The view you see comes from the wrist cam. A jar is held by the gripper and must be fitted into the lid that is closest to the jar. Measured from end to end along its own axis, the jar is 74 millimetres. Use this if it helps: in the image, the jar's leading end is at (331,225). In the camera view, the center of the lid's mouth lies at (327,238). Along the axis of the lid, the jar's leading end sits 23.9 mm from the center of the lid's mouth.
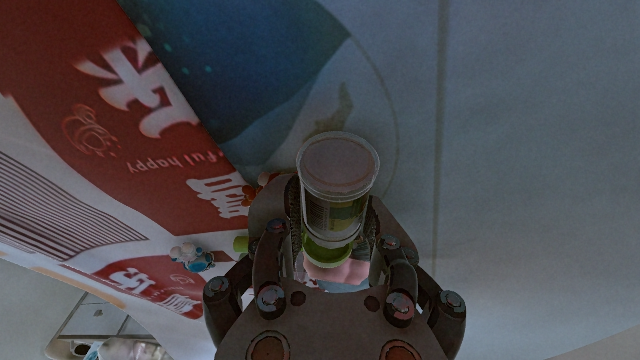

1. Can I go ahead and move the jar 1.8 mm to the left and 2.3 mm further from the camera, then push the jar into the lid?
Not yet. Tilt the jar's back end 6° further from the camera, pivoting on its leading end. Then make that move, and push it straight in.
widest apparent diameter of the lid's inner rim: 46 px
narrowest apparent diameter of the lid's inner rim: 40 px
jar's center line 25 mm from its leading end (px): (332,207)
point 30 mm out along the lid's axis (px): (329,217)
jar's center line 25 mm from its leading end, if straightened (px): (333,204)
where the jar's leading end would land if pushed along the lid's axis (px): (329,241)
